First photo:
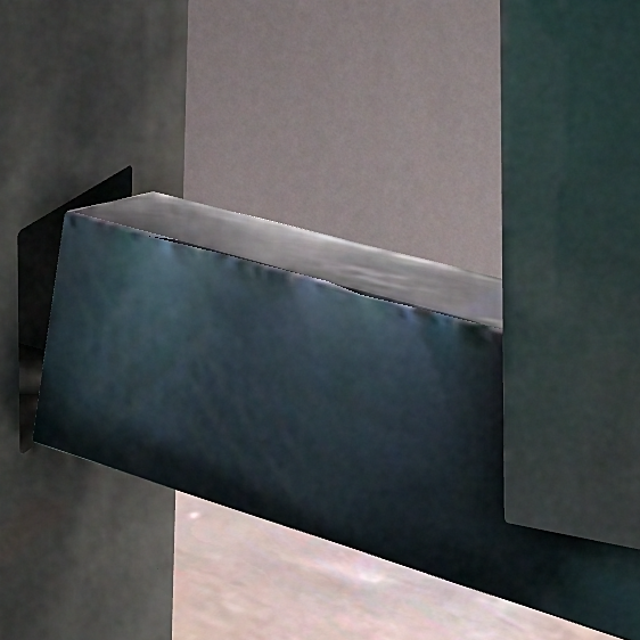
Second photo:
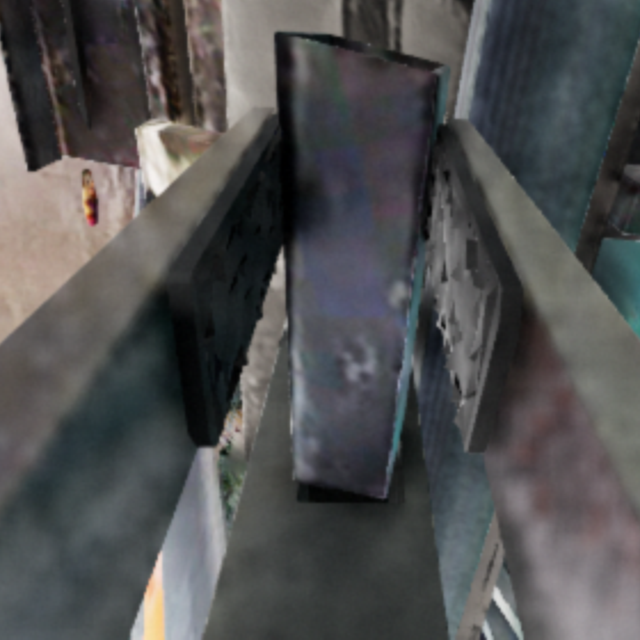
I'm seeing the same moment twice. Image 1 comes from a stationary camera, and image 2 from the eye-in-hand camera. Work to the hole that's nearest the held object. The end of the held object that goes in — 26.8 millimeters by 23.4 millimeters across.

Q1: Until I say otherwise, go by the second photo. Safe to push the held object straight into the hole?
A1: Not yet. Turn the held object 13° counterclockwise, as seen from its back end. Then push it straight in.
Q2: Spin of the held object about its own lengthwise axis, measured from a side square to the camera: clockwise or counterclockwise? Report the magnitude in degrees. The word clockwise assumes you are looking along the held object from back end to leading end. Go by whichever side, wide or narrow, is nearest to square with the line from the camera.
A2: Clockwise, 12°
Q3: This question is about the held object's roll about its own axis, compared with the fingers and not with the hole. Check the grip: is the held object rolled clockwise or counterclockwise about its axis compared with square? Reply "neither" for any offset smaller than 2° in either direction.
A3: Clockwise
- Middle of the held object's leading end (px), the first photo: [90, 313]
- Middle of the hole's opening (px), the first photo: [76, 308]
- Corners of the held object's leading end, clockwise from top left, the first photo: [57, 208], [153, 190], [119, 407], [24, 441]
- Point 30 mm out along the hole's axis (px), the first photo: [310, 370]
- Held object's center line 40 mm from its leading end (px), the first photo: [409, 405]
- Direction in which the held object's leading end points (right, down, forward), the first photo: [-0.85, -0.27, 0.44]
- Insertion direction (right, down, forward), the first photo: [-0.85, -0.25, 0.46]
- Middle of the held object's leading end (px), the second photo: [353, 446]
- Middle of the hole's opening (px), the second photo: [352, 452]
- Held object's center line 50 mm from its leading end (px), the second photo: [363, 263]
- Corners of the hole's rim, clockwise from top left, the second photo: [309, 410], [397, 412], [405, 503], [296, 502]
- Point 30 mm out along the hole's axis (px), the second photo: [358, 353]
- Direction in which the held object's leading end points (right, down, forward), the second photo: [-0.07, 0.93, 0.37]
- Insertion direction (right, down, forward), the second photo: [-0.07, 0.92, 0.39]
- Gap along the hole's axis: 1.9 mm
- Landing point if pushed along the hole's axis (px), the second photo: [353, 451]
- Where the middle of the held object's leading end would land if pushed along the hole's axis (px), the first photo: [76, 309]
